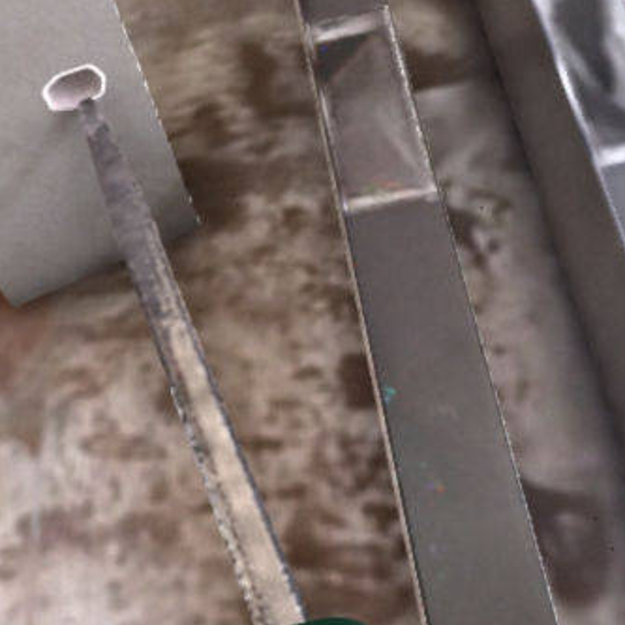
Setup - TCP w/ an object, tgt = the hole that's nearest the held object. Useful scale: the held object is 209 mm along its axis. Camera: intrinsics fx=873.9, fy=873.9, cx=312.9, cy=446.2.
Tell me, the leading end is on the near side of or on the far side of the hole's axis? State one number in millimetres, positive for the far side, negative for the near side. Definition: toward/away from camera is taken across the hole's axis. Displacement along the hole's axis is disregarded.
3
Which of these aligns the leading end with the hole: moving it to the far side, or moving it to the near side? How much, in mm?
3 mm to the near side
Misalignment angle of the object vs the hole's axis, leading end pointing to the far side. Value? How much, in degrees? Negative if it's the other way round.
13
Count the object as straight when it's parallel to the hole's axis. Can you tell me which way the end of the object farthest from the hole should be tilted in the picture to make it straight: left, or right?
Right
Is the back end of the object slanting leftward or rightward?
It slants leftward.
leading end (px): [86, 100]
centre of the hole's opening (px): [75, 88]
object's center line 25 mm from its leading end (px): [111, 167]
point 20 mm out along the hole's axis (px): [106, 158]
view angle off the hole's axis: 39°
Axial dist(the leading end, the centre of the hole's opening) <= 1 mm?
yes
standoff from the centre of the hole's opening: 1 mm
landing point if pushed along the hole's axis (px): [85, 98]
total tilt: 13°
